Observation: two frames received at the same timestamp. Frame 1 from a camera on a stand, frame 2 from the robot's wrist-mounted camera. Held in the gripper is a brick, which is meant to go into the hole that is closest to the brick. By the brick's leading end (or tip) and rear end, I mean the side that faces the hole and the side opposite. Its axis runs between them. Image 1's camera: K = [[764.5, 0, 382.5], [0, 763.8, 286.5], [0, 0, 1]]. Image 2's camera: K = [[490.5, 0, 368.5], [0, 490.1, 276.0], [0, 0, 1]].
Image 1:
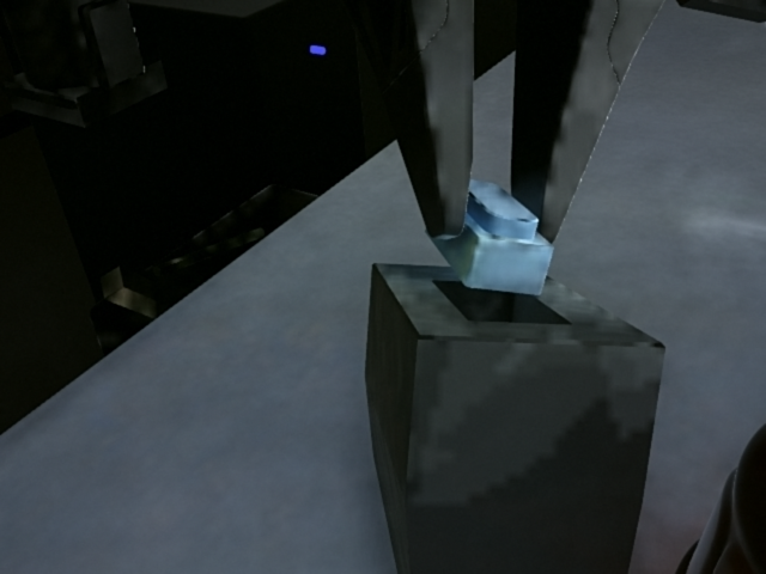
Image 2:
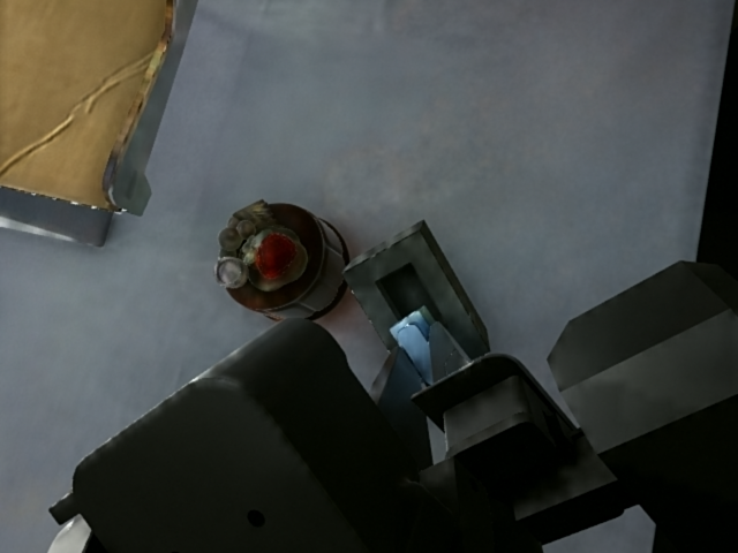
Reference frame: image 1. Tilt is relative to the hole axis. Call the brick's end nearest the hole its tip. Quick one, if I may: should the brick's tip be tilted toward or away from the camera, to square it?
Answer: Toward
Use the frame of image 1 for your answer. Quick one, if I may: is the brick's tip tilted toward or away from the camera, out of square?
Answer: Away
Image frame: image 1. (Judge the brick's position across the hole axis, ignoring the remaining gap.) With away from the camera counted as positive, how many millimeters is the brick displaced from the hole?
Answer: 18.2 mm
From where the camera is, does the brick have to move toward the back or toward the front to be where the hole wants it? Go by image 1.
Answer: front
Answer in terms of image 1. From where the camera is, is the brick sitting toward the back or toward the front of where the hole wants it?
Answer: back
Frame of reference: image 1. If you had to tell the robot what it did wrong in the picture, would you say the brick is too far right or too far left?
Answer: I'd say it's too far left.
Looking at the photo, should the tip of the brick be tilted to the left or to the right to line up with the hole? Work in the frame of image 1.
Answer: To the right.
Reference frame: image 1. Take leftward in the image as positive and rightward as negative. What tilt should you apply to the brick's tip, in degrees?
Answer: -9°
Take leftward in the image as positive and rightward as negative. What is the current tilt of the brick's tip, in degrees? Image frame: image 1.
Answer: 9°
